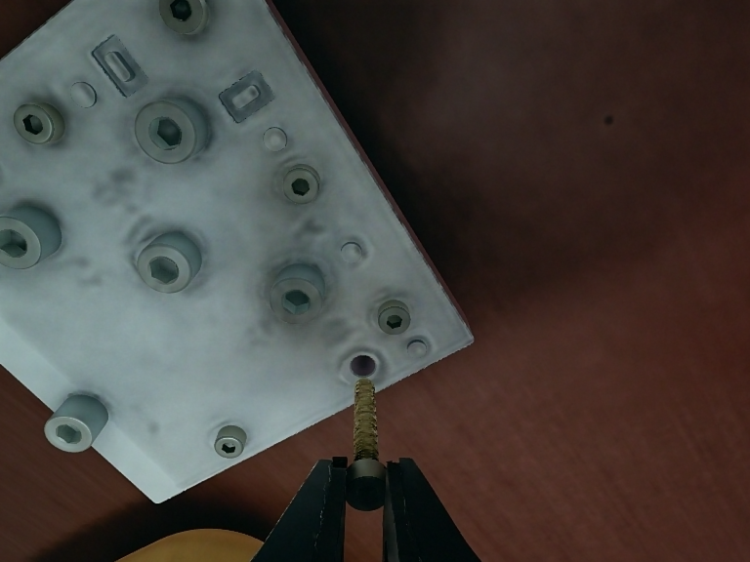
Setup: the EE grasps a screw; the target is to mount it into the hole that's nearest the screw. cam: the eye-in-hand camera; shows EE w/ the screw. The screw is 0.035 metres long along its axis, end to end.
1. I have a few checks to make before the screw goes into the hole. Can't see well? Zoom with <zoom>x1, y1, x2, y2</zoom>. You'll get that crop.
<zoom>260, 300, 470, 510</zoom>
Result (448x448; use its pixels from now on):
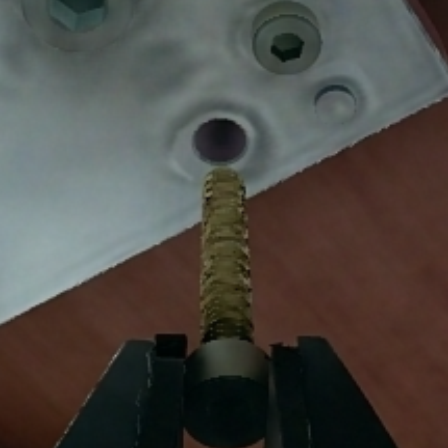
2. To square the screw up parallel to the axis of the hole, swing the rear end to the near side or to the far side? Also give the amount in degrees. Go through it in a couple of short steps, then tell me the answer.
If it were straight, the screw would be seen about 36° from end-on
It's seen about 34° from end-on
Its rear end leans 36 - 34 = 2° to the near side, so its leading end points to the far side
Answer: Far side, 2°
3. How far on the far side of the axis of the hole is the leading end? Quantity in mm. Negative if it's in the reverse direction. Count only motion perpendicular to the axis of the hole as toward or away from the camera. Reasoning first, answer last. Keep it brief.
Leading end at [223, 180], hole at [220, 142]
Gap along the axis ≈ 12.3 mm
Pushed straight in, it lands at [224, 120]
Its miss has a component of 21.8 px to the near side
Scale that way ≈ 6.75 px/mm
Offset = 21.8 / 6.75 = 3.2 mm
Answer: -3.2
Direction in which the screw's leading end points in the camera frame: [-0.03, -0.38, 0.93]
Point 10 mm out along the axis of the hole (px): [219, 190]
